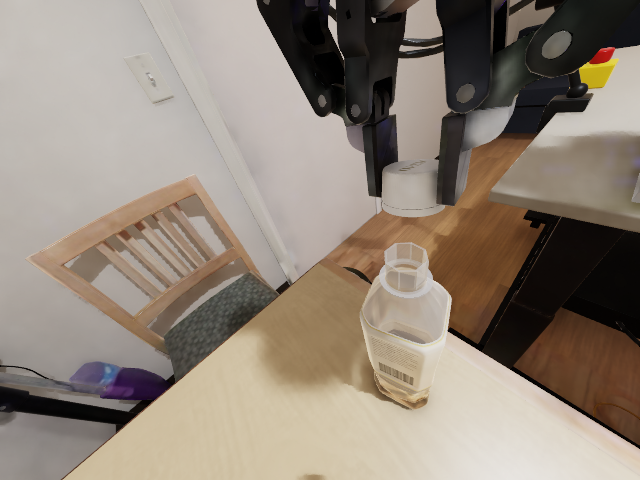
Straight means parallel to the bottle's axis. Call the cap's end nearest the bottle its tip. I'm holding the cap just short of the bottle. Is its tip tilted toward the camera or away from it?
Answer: Toward the camera.

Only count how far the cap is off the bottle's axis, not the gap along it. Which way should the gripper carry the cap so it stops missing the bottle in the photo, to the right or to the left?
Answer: It should carry it to the left.

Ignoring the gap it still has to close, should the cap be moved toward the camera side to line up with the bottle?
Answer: Yes

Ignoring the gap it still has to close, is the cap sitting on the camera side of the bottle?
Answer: No
